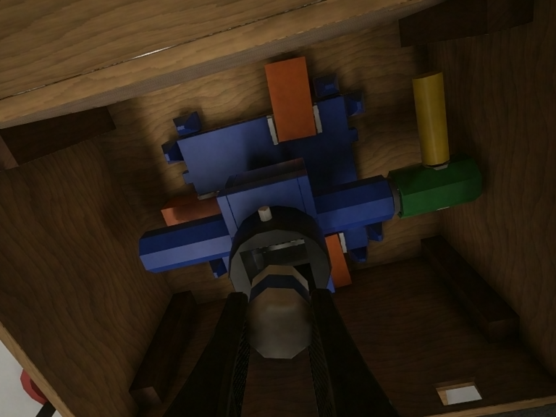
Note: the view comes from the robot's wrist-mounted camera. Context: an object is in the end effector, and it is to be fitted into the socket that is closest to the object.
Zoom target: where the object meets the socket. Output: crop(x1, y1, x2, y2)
crop(180, 190, 370, 380)
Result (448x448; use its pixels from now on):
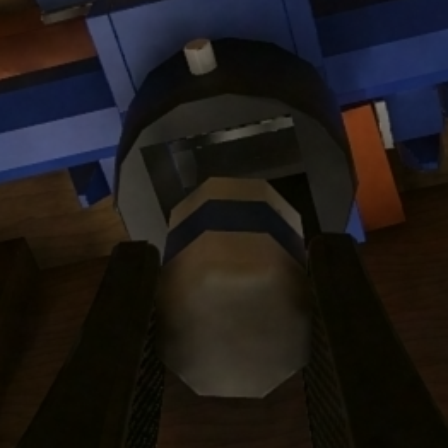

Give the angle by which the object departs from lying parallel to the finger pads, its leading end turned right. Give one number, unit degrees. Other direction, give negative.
0

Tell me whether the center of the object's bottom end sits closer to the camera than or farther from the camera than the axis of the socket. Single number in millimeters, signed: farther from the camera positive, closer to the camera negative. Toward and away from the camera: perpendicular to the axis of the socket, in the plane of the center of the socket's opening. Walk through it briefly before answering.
Leading end at [234, 230], socket at [235, 198]
Gap along the axis ≈ 9.0 mm
Pushed straight in, it lands at [234, 200]
Its miss has a component of 1.9 px farther from the camera
Scale that way ≈ 4.47 px/mm
Offset = 1.9 / 4.47 = 0.4 mm
Final answer: 0.4

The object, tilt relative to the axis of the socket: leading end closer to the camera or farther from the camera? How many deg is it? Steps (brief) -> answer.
If it were straight, the object would be seen about 37° from end-on
It's seen about 29° from end-on
Its back end leans 37 - 29 = 8° closer to the camera, so its leading end points farther from the camera
Final answer: 8° farther
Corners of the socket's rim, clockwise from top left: [138, 147], [290, 112], [326, 246], [184, 275]
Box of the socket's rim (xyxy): [138, 112, 326, 275]
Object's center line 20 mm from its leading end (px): [234, 297]
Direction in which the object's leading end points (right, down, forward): [0.01, -0.27, 0.96]
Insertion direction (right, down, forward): [0.00, -0.40, 0.92]
